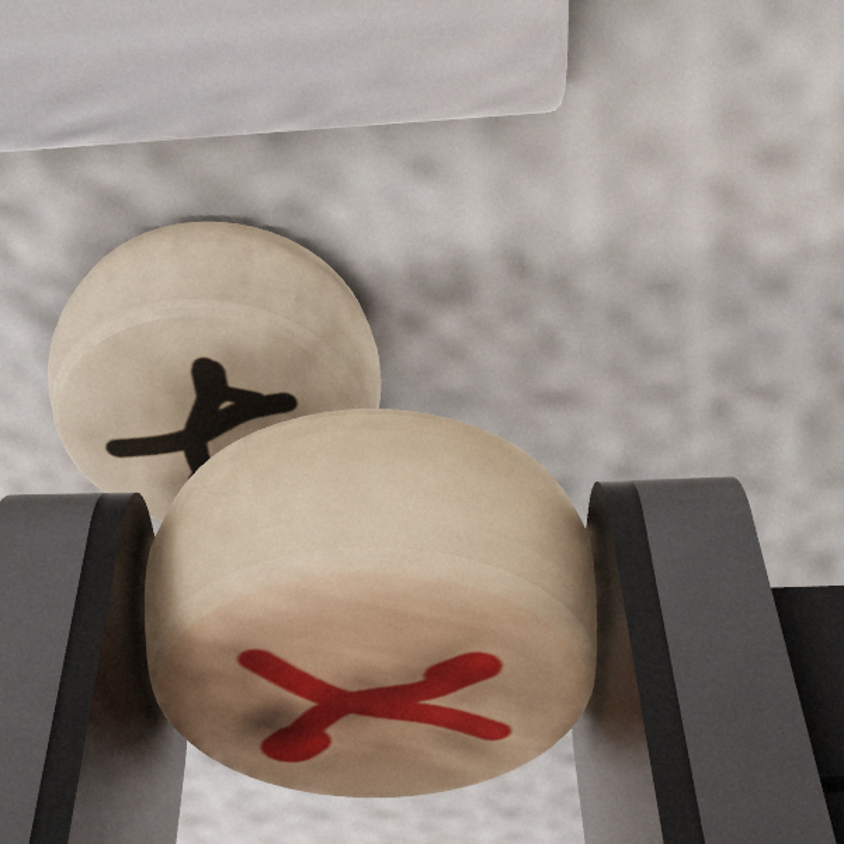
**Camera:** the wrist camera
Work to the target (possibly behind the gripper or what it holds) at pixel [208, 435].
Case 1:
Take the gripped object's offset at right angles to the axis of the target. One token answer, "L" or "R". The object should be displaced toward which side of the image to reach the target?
L

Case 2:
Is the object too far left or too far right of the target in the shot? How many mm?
Right, 11.0 mm

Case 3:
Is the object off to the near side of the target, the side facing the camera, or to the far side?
near

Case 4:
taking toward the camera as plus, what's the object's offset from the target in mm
+13.4 mm

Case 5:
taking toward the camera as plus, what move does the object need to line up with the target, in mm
-13.4 mm

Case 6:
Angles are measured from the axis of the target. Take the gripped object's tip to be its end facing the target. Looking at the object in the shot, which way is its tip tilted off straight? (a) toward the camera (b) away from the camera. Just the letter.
a

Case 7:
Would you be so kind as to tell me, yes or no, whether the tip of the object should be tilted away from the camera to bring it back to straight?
Yes
